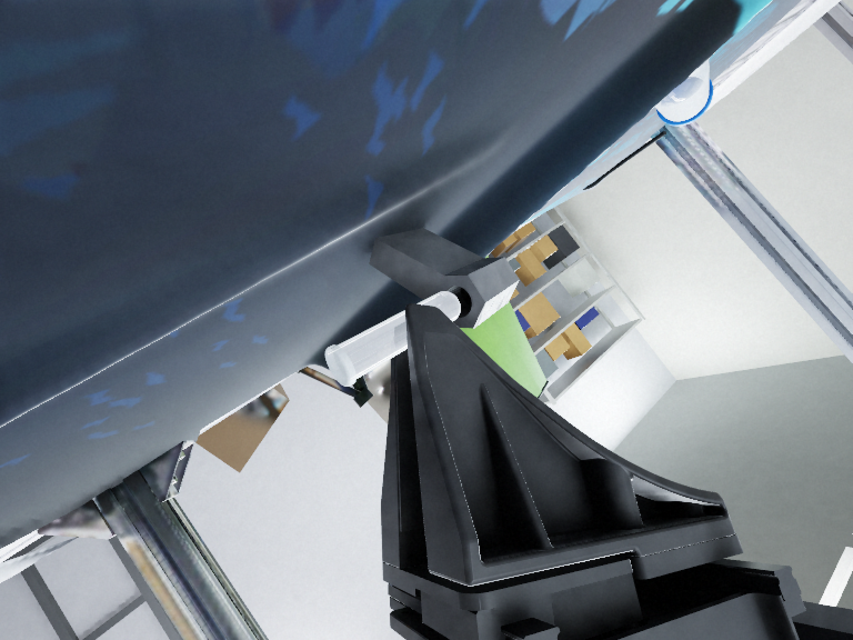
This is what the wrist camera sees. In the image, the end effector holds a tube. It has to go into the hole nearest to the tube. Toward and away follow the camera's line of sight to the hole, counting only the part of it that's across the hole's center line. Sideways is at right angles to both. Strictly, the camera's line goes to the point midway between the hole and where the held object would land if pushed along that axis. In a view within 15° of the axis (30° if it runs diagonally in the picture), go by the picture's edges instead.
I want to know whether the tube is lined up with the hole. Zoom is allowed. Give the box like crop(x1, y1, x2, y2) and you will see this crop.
crop(360, 240, 500, 380)
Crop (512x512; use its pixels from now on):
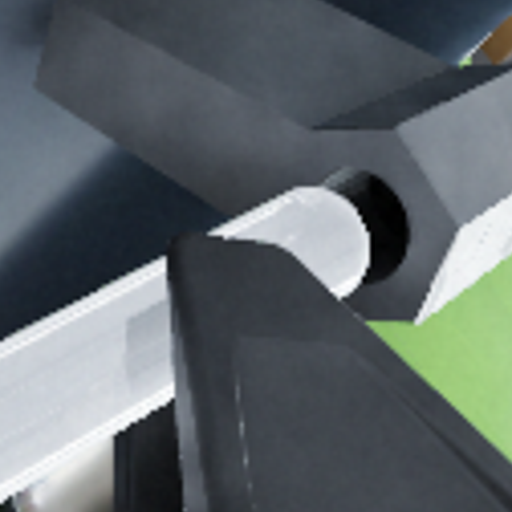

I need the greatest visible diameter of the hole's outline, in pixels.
122

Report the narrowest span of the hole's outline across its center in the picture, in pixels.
104

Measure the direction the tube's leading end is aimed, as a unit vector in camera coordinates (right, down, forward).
[0.72, -0.41, 0.56]

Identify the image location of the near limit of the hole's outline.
(400,200)

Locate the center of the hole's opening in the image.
(353,227)

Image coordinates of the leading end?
(347,226)

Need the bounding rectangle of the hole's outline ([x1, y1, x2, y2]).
[300, 168, 409, 285]

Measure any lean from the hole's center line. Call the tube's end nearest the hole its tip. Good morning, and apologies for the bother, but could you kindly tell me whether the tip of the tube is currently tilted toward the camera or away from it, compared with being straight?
Toward

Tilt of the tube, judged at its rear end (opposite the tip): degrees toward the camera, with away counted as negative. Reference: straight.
-19°

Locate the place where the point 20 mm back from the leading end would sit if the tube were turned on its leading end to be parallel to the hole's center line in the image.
(251,281)
